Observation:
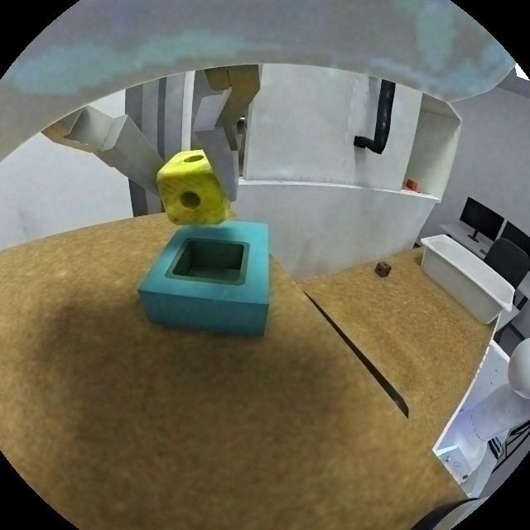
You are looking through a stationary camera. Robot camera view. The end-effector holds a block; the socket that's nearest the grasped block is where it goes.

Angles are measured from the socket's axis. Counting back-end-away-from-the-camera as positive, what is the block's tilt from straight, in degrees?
-10 degrees
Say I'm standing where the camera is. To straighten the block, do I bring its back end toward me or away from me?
Away
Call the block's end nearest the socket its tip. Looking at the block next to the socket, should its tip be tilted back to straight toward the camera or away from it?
Its tip should be tilted back toward the camera.
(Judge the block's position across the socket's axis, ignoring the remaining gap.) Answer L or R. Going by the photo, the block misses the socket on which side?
L
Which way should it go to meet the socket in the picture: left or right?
Right
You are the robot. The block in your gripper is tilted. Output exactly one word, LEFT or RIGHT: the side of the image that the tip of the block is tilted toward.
RIGHT
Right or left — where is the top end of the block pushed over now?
It is pushed over to the left.
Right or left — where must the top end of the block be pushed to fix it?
It must be pushed to the right.
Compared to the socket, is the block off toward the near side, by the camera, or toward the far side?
Toward the far side, 25 mm.
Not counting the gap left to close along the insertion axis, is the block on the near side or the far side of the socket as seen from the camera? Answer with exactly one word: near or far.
far
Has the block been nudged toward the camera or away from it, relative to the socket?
Away from it
